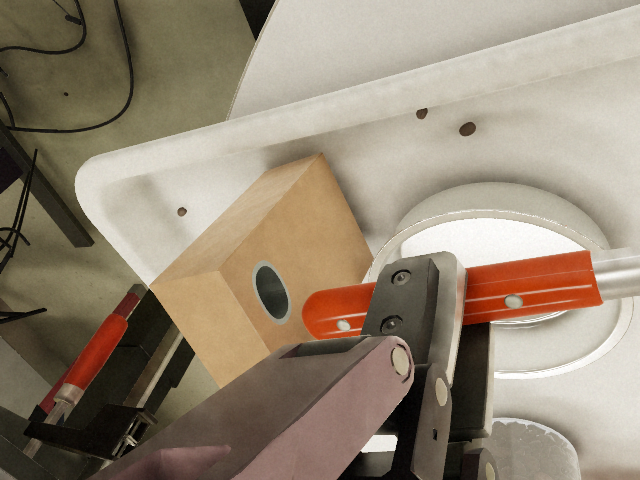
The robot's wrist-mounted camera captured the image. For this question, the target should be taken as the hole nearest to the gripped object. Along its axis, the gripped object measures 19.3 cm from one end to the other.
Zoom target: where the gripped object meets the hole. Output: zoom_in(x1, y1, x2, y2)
zoom_in(230, 230, 400, 400)
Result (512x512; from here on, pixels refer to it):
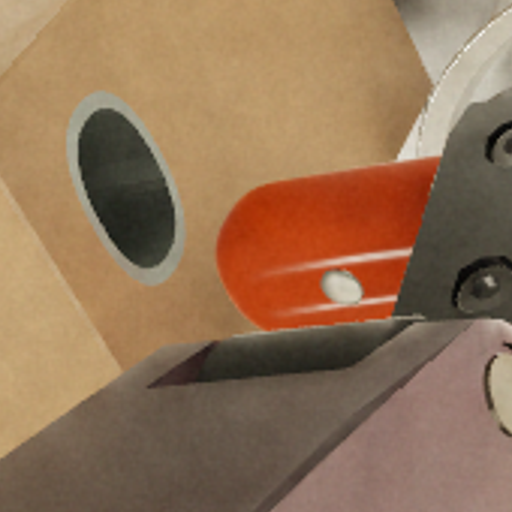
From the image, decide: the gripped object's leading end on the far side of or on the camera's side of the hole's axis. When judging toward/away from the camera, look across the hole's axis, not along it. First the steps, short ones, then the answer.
Leading end at [230, 270], hole at [128, 188]
Gap along the axis ≈ 9.1 mm
Pushed straight in, it lands at [164, 279]
Its miss has a component of 22.7 px away from the camera
Scale that way ≈ 5.6 px/mm
Offset = 22.7 / 5.6 = 4.1 mm
Final answer: Far side
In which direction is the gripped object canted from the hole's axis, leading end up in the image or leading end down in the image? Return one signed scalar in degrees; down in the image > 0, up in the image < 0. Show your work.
Leading end at [230, 270]
10 mm back along its center line: [307, 259]
If it were straight, that would be at [307, 260]
The difference has a component of 0.8 px up in the image
At about 9.61 px/mm, that's 0.8 / 9.61 = 0.1 mm
Its back end leans asin(0.1 / 10) = 1° that way, so its leading end points down in the image
Final answer: +1
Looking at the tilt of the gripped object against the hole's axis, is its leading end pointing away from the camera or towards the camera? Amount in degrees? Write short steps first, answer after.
If it were straight, the gripped object would be seen about 55° from end-on
It's seen about 55° from end-on
Its back end leans 55 - 55 = 0°
Final answer: 0°
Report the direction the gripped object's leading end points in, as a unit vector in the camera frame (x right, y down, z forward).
[-0.82, 0.20, 0.53]
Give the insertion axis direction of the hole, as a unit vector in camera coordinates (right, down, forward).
[-0.82, 0.19, 0.54]
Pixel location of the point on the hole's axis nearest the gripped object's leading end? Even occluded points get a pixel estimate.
[193, 177]
